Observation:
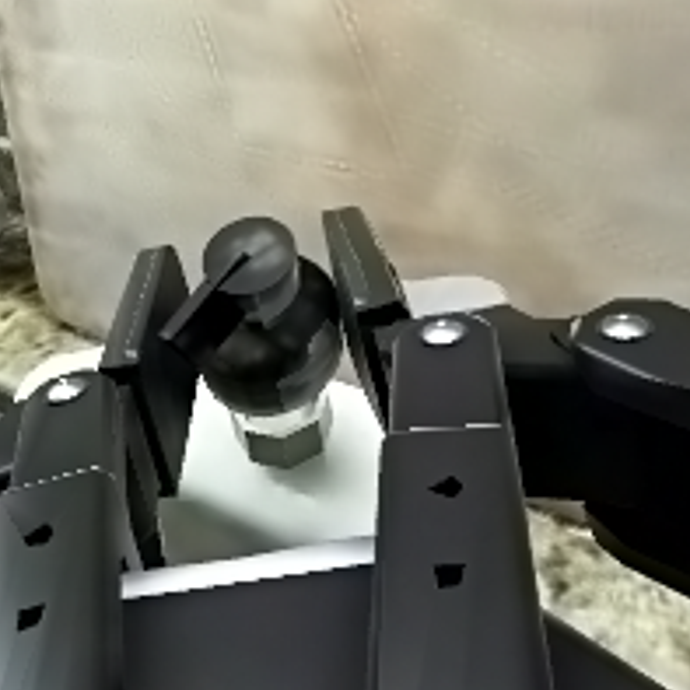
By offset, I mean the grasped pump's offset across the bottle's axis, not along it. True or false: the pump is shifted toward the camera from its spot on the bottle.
True

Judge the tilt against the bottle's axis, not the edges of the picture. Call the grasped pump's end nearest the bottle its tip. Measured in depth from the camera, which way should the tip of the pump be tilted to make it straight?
Toward the camera
